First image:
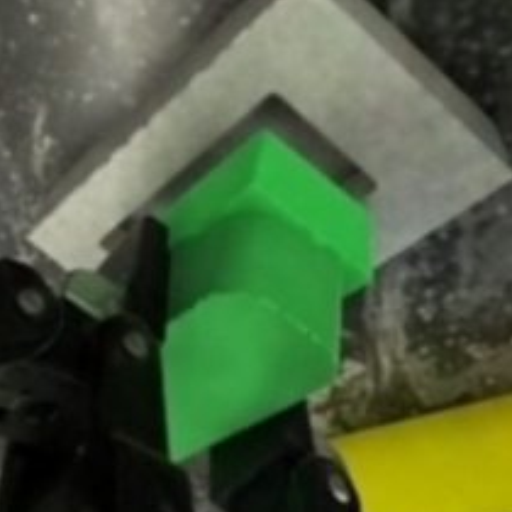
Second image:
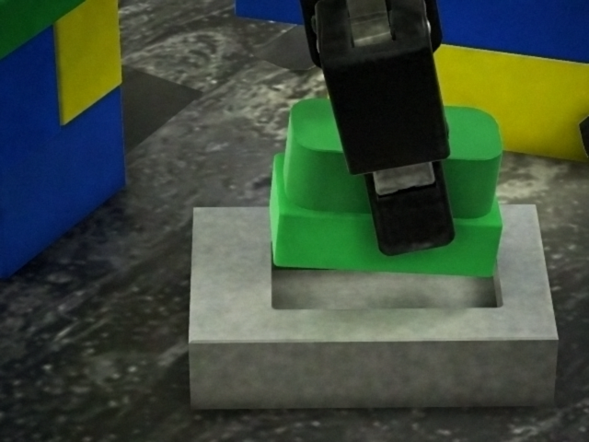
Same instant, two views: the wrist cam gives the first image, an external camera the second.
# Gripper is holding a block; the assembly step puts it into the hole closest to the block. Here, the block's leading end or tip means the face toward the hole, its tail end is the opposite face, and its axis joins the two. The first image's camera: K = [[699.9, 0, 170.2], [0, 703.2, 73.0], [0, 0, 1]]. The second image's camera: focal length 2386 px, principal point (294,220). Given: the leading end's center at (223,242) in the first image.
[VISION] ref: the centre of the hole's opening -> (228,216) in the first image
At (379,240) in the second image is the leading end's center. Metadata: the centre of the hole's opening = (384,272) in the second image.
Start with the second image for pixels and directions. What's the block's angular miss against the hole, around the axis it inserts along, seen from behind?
2 degrees counterclockwise
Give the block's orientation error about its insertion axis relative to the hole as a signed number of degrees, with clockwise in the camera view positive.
-2°
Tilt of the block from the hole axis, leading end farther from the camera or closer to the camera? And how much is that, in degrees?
1° closer
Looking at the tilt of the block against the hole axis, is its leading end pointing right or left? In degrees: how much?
6° left
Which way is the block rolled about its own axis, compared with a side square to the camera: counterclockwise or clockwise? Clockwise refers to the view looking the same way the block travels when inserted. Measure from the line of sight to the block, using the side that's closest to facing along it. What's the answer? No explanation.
counterclockwise
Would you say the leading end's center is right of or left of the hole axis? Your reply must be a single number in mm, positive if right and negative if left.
-2
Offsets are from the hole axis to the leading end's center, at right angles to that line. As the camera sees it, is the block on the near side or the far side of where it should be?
the near side
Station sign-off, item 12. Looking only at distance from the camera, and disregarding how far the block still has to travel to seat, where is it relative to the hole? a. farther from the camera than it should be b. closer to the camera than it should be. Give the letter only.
b
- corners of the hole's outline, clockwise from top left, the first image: (95,243), (273,89), (380,186), (192,320)
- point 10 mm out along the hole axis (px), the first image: (224,243)
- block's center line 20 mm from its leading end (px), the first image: (207,310)
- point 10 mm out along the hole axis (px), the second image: (385,245)
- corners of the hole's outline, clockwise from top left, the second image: (270,239), (493,237), (503,307), (271,309)
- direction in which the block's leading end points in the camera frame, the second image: [-0.10, 0.82, 0.56]
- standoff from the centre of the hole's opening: 13 mm
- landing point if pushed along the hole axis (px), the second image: (379,275)
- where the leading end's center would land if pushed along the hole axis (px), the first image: (229,209)
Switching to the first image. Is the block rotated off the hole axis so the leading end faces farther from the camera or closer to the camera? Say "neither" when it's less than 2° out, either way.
closer
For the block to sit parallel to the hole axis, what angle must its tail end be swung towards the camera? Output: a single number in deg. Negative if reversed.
+5
